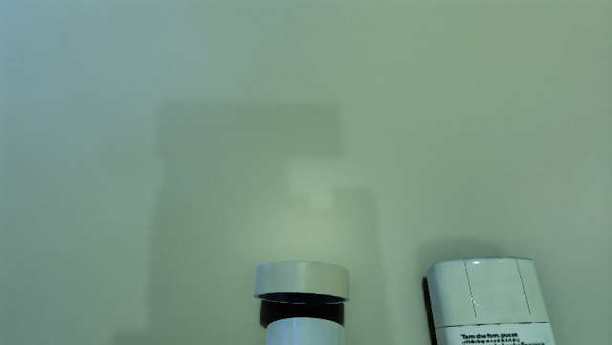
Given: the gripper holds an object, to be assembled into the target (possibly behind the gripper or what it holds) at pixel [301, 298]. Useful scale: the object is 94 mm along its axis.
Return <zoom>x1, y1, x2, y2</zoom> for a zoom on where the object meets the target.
<zoom>260, 195, 410, 345</zoom>
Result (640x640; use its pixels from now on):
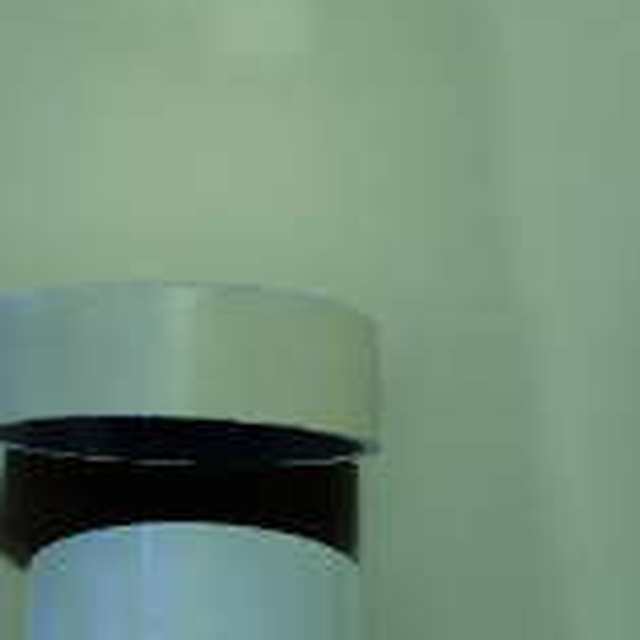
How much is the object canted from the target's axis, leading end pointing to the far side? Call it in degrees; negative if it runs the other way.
13.3
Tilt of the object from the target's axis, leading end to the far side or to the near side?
far side
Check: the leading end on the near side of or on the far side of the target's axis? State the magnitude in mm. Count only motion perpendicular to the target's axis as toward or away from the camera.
Can't tell exactly from this view: probably between 6.0 mm to the near side and 9.0 mm to the far side. A closer look or another angle would help.
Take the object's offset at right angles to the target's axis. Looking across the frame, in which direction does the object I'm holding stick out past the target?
To the right.
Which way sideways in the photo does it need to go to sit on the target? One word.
left
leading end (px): [194, 574]
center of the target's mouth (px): [176, 442]
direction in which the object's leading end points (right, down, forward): [0.02, -0.79, 0.61]
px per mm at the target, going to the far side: 1.2
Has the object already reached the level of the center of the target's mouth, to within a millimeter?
no
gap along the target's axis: 11.7 mm
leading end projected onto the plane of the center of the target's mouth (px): [199, 445]
